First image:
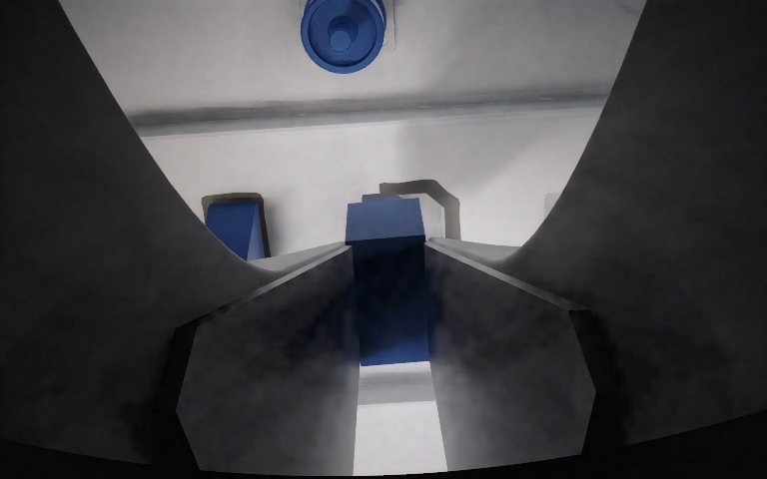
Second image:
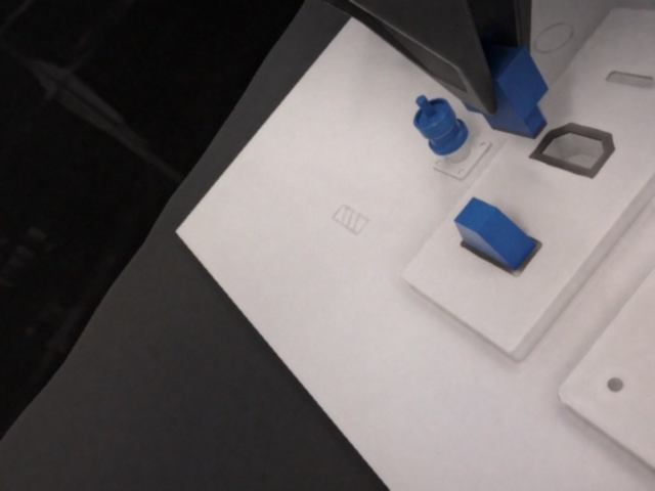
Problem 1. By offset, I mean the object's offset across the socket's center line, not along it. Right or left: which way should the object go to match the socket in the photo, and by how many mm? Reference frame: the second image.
Right, 9.5 mm

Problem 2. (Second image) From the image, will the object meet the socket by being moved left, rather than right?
No

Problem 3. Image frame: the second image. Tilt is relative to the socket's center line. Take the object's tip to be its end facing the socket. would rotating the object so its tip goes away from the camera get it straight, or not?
yes

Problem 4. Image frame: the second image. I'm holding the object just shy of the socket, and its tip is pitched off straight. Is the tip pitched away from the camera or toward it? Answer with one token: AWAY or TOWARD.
TOWARD

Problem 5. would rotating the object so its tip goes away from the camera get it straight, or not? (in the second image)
yes

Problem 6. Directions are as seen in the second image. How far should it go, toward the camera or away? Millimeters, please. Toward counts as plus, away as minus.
+3.1 mm
